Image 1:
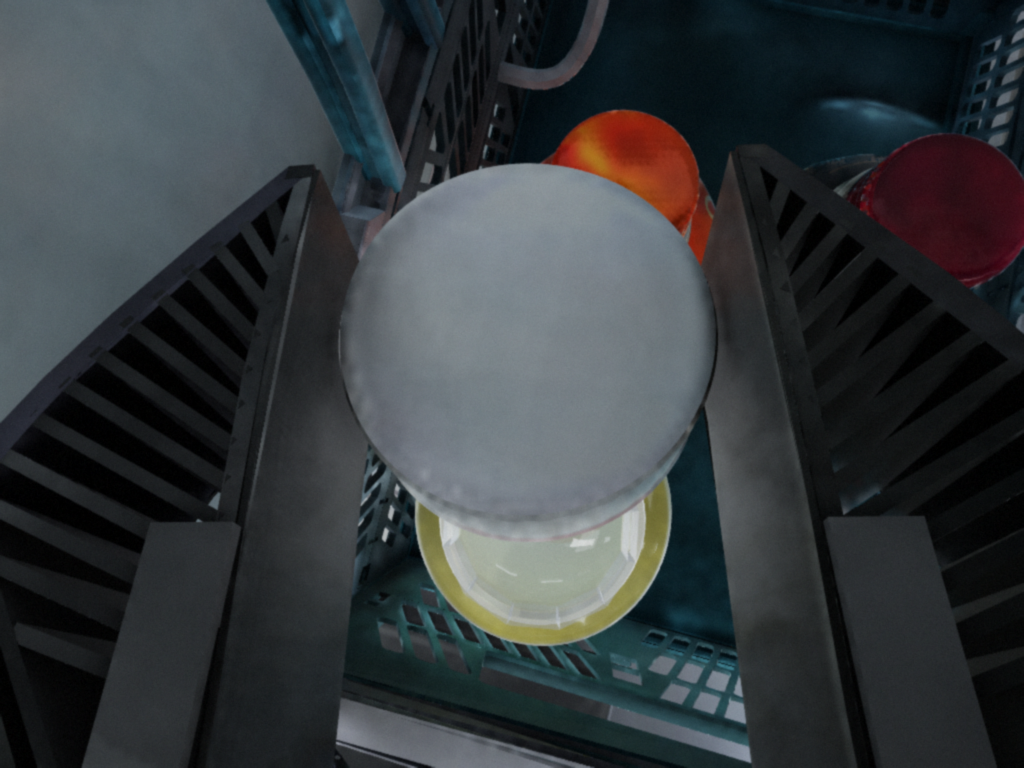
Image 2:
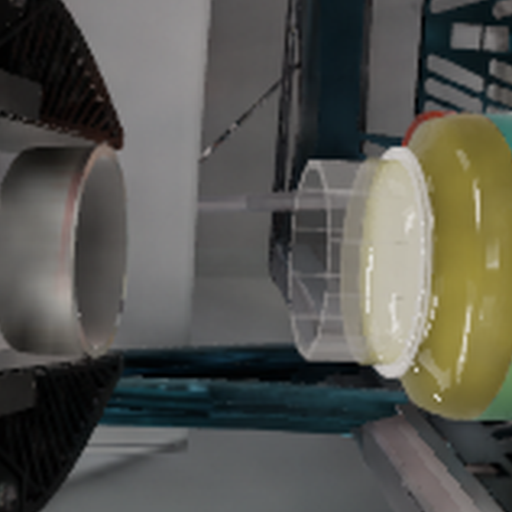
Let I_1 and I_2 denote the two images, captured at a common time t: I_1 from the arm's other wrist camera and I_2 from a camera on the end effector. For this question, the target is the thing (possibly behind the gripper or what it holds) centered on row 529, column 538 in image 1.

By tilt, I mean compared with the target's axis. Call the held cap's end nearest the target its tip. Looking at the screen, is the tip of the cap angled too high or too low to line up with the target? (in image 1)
Too low
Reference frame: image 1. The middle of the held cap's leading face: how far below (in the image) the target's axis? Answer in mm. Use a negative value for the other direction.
-23
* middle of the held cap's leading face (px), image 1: (531, 377)
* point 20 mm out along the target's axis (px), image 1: (534, 548)
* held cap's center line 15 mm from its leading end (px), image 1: (526, 324)
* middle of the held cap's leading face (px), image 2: (102, 251)
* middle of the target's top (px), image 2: (307, 259)
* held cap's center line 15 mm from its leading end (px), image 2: (28, 249)
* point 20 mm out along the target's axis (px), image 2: (189, 256)
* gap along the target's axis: 34 mm
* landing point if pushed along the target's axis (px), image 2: (283, 256)
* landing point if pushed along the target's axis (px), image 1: (539, 395)
